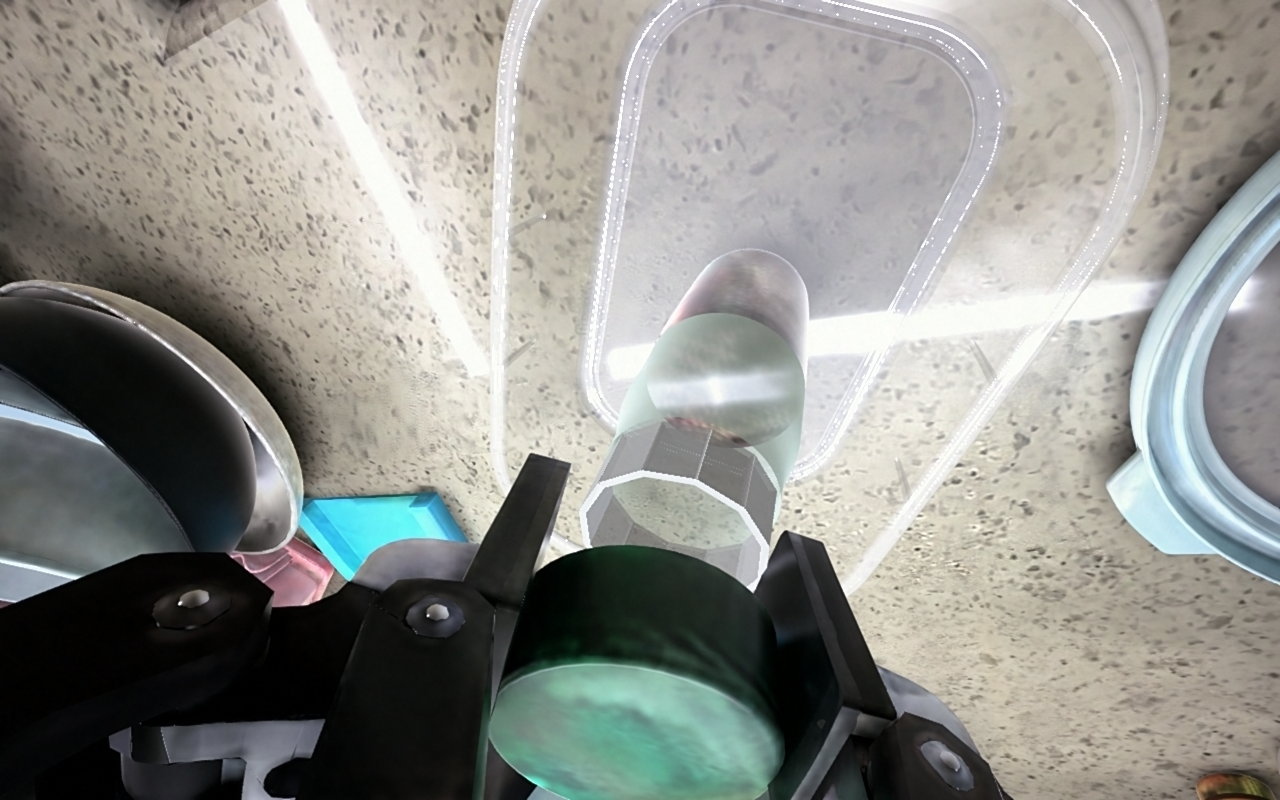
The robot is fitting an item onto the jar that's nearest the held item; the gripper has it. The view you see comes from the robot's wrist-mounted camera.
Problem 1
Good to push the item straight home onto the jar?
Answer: Not yet. Tilt the item's rear end 9 degrees left and 5 degrees to the far side, pivoting on its leading end. Then guide it straight on.
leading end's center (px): (643, 636)
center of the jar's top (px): (670, 545)
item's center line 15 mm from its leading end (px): (630, 733)
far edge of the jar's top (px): (653, 599)
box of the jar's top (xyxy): [579, 471, 768, 608]
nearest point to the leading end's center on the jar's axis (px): (641, 636)
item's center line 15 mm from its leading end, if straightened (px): (613, 732)
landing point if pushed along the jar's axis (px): (671, 545)
